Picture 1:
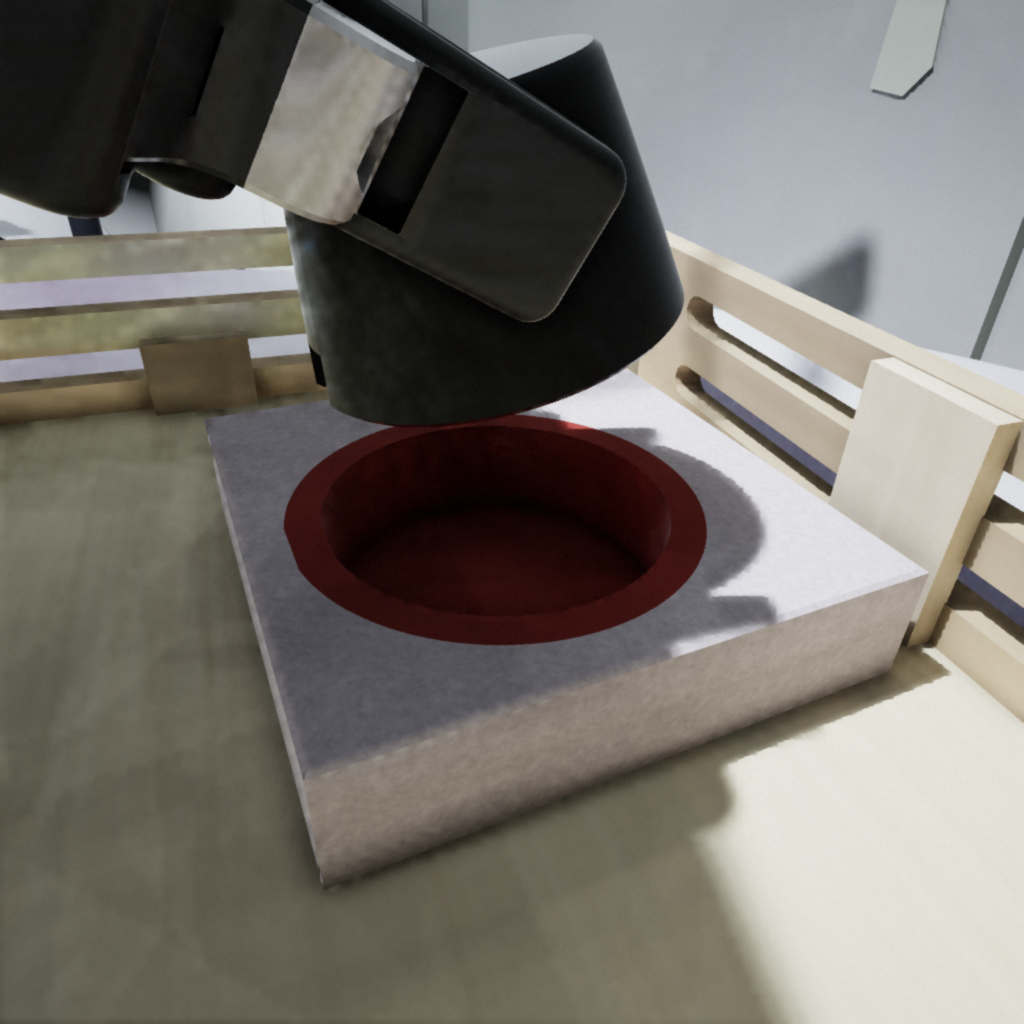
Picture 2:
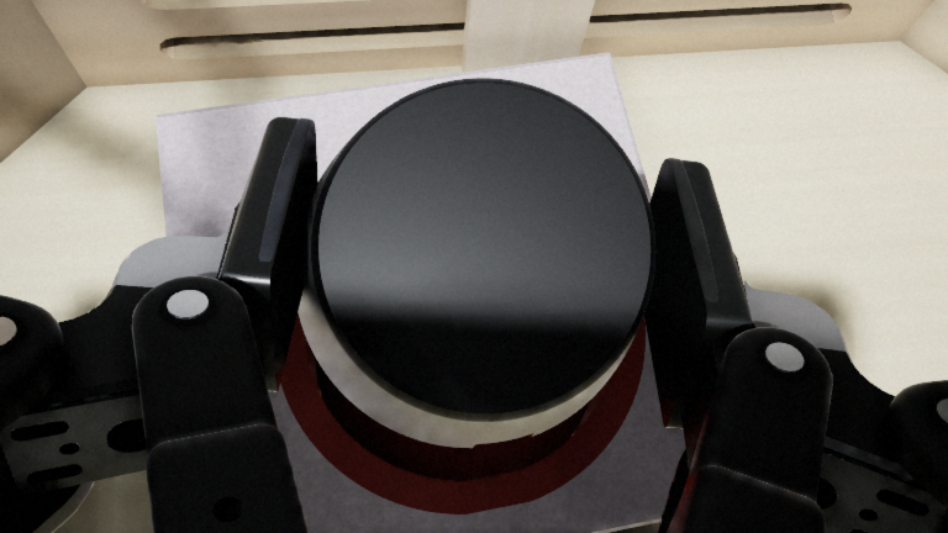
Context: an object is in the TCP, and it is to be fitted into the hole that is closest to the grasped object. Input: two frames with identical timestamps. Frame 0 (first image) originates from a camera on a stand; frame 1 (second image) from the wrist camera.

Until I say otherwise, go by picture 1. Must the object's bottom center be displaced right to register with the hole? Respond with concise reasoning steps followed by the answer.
Bottom at (496, 330), hole at (497, 503)
Gap along the axis ≈ 34.4 mm
Pushed straight in, it lands at (493, 503)
Its miss has a component of 3.6 px left
Scale that way ≈ 5.2 px/mm
Offset = 3.6 / 5.2 = 0.7 mm
=> yes

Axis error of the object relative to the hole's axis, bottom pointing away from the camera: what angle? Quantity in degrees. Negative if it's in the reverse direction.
4

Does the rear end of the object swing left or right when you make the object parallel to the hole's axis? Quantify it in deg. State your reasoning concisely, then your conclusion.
Bottom at (496, 330)
10 mm back along its center line: (481, 272)
If it were straight, that would be at (497, 270)
The difference has a component of 15.7 px left
At about 6.24 px/mm, that's 15.7 / 6.24 = 2.5 mm
Its rear end leans asin(2.5 / 10) = 14° that way, so its bottom points right
=> right, 14°

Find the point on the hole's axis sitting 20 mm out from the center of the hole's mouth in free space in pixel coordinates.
(498, 408)

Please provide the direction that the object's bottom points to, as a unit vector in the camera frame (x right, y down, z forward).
[0.22, 0.78, 0.58]

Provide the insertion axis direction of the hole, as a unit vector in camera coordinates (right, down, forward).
[-0.03, 0.84, 0.54]

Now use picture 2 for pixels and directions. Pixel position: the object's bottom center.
(470, 270)

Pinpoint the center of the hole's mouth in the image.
(461, 322)

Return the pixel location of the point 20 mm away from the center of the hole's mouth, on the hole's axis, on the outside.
(466, 292)

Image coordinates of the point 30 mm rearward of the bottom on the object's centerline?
(482, 251)

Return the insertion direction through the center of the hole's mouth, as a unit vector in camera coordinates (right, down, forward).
[-0.06, 0.35, 0.94]

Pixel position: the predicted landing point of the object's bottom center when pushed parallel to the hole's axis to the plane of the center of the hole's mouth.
(461, 325)
